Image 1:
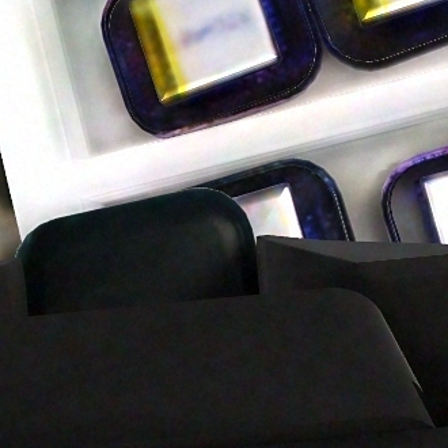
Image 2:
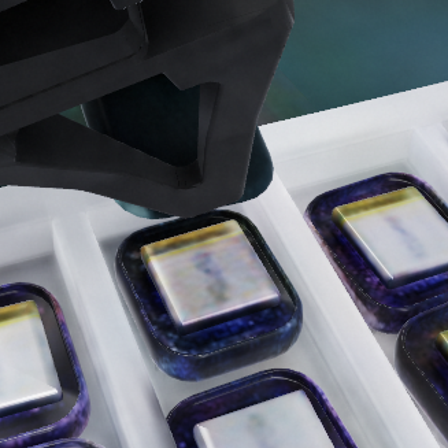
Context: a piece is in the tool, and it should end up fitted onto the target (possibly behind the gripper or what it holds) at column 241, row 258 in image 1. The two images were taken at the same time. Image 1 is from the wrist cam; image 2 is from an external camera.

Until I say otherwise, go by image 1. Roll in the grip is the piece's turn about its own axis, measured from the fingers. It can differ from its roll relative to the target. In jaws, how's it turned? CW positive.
-7°
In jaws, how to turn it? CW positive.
+7°
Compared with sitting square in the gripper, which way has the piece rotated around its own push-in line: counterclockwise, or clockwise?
It has rotated counterclockwise, by 7 degrees.
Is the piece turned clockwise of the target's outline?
Yes.
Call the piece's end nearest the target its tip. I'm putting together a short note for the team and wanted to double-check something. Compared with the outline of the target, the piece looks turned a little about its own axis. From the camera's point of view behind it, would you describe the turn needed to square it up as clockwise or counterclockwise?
Counterclockwise
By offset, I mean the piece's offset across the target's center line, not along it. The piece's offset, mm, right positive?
-14 mm
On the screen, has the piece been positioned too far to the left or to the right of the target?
It has been positioned too far to the left.
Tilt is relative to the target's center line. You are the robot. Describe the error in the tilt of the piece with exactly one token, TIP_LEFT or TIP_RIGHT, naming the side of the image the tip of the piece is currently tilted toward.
TIP_LEFT
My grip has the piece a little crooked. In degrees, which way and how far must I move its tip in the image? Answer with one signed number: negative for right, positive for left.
-12°
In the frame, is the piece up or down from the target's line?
It's down from the line in the frame.
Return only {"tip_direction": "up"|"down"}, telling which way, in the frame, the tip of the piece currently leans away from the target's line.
{"tip_direction": "down"}
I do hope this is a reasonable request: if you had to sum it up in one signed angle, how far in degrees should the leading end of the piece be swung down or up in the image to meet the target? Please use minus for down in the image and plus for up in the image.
+5°
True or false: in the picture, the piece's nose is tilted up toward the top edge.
False
